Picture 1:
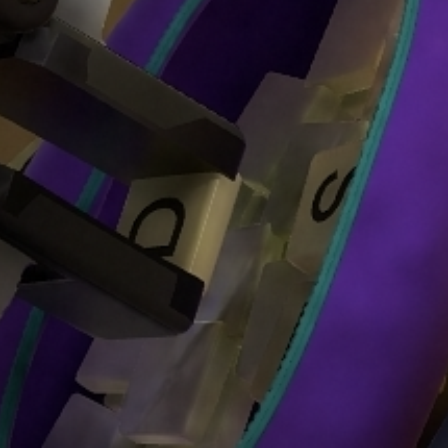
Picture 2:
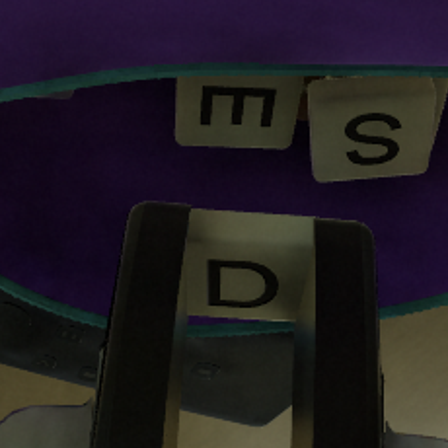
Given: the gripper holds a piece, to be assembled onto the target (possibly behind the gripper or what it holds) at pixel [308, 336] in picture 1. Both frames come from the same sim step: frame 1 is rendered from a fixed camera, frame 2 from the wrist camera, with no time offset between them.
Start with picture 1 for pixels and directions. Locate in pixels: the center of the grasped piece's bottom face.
(181, 241)

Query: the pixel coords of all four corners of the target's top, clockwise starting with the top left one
(290, 279), (376, 274), (327, 396), (242, 396)

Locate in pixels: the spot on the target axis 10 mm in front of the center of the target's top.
(259, 302)

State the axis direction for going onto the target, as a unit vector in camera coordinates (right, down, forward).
[0.66, 0.52, 0.54]

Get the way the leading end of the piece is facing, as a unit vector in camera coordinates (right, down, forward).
[0.66, 0.46, 0.60]

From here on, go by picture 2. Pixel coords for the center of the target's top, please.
(237, 106)

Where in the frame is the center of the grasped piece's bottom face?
(245, 254)

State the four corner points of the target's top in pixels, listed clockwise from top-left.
(176, 55), (308, 61), (291, 152), (174, 148)

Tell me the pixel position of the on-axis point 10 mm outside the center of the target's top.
(239, 153)

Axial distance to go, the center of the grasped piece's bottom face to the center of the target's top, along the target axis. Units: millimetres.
26.6 mm

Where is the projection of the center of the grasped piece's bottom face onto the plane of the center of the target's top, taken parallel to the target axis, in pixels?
(239, 114)

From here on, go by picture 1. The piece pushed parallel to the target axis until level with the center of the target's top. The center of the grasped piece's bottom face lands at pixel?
(316, 333)

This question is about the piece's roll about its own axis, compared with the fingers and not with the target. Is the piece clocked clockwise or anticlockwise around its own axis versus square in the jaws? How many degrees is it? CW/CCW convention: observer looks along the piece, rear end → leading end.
anticlockwise, 1.1 degrees

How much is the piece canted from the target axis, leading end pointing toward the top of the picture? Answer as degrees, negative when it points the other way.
+3.5

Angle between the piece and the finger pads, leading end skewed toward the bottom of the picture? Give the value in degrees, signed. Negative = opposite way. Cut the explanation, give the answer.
+0.2

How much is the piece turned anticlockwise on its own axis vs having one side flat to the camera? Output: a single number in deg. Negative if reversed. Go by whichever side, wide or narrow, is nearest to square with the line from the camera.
+21.7

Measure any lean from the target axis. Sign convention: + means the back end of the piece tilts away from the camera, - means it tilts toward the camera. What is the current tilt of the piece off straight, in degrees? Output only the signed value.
-3.8

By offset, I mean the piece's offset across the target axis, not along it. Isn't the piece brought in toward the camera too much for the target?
Yes

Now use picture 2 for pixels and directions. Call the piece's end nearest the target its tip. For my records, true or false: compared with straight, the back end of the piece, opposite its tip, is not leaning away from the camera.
False

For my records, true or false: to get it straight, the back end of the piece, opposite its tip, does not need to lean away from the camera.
True

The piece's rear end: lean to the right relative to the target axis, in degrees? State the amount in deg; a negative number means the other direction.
-4.9

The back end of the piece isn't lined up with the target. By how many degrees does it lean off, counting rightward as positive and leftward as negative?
-4.9°
